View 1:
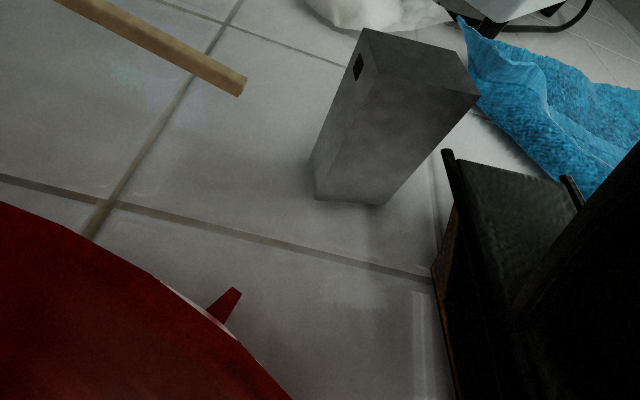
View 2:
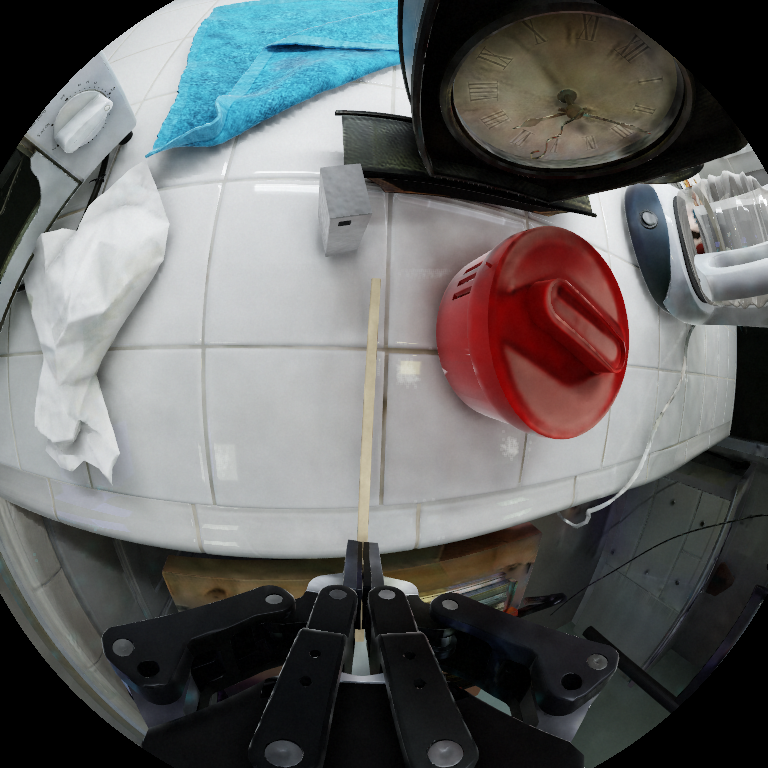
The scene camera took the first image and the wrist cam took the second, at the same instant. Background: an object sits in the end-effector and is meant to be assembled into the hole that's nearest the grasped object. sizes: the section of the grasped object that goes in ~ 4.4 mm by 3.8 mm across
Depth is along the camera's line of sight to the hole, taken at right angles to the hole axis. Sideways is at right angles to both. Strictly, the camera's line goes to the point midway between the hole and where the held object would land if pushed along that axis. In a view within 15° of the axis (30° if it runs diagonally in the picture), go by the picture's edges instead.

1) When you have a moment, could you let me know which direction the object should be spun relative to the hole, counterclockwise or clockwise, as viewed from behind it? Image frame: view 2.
Clockwise
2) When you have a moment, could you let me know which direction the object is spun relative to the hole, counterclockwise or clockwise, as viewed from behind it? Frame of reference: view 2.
Counterclockwise
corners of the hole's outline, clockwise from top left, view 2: (338, 221), (351, 220), (350, 224), (337, 226)
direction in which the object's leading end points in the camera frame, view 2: [0.05, -0.99, 0.11]
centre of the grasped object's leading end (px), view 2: (376, 280)
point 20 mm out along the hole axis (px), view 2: (352, 262)
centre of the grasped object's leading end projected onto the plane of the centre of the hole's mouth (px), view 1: (357, 107)
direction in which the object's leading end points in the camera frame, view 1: [0.87, 0.41, 0.28]
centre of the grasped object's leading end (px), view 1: (243, 88)
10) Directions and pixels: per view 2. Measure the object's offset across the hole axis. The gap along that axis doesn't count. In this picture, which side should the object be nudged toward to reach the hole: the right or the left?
It should be nudged toward the left.
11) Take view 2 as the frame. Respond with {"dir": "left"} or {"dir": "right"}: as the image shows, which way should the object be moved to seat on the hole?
{"dir": "left"}
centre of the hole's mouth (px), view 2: (344, 223)
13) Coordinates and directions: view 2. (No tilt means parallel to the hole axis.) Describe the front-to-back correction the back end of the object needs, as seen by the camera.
Leaning away from the camera
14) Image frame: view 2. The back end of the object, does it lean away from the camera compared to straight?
No
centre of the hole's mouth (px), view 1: (358, 66)
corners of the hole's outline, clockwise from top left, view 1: (360, 50), (364, 64), (356, 82), (352, 68)
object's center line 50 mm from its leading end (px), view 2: (369, 387)
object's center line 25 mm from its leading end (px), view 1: (128, 26)
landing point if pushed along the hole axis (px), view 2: (364, 224)
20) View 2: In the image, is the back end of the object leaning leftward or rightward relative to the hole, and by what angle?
Leftward, 14°
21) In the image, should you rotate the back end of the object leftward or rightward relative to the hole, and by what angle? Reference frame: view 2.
Rightward, 14°
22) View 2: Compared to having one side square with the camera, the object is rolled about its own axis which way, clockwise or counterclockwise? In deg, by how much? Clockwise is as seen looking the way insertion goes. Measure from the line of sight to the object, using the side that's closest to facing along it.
Can't tell exactly from this view: probably between 32° clockwise and 16° counterclockwise. I'd look again from closer, or from another side.
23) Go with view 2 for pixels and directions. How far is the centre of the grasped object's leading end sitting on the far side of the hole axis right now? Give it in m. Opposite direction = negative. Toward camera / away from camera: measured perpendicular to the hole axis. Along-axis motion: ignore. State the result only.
+0.007
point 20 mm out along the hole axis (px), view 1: (282, 50)
